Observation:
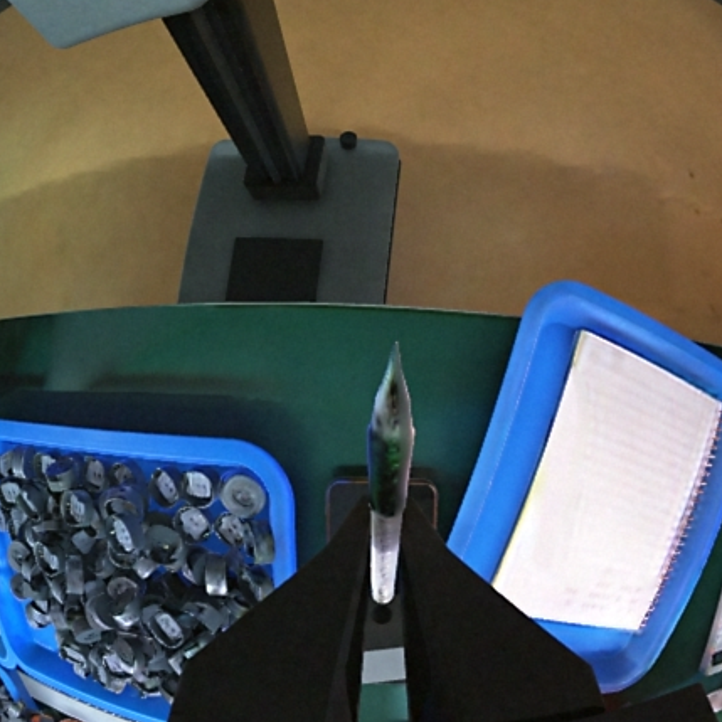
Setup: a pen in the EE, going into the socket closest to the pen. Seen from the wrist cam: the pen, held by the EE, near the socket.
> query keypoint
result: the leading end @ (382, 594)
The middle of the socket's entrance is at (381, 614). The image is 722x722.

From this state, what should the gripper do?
Swing the pen's tail end 11° away from the camera, pivoting on its leading end. Move the pen 5 mm away from the camera. Then guide it straight in.
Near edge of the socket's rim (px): (381, 624)
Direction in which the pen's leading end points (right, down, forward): [-0.05, 0.69, 0.72]
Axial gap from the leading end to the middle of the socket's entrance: 31 mm
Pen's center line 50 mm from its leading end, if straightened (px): (386, 524)
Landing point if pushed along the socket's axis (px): (381, 623)
